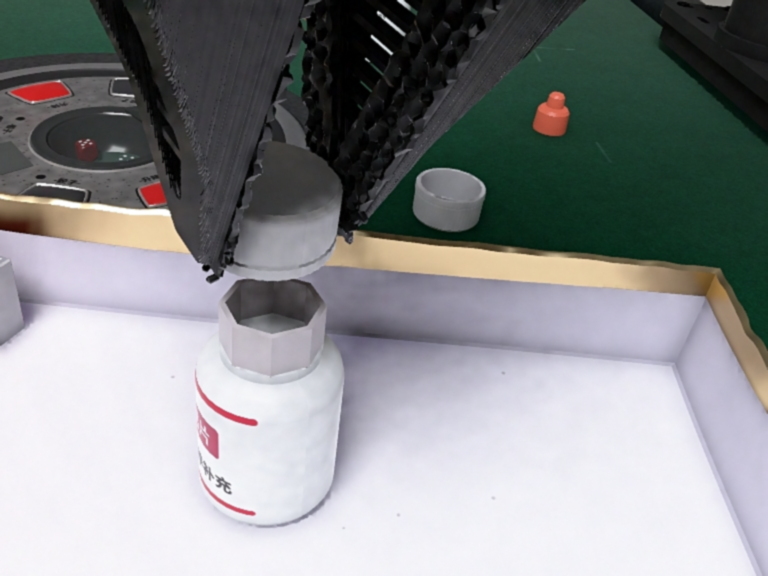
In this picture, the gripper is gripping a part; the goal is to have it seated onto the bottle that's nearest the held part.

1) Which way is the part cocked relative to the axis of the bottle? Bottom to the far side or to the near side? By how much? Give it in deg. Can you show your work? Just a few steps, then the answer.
Bottom at (265, 236)
10 mm back along its center line: (269, 197)
If it were straight, that would be at (266, 195)
The difference has a component of 1.9 px to the near side
At about 2.42 px/mm, that's 1.9 / 2.42 = 0.8 mm
Its top leans asin(0.8 / 10) = 5° that way, so its bottom points to the far side
Answer: Far side, 5 degrees

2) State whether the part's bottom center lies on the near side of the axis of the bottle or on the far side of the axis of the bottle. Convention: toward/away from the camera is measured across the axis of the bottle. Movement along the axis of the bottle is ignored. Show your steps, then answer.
Bottom at (265, 236), bottle at (273, 303)
Gap along the axis ≈ 18.9 mm
Pushed straight on, it lands at (263, 307)
Its miss has a component of 3.5 px to the near side
Scale that way ≈ 2.67 px/mm
Offset = 3.5 / 2.67 = 1.3 mm
Answer: Near side
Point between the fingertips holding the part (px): (266, 236)
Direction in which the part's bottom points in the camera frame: [-0.18, 0.75, 0.63]
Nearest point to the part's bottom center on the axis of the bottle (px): (275, 233)
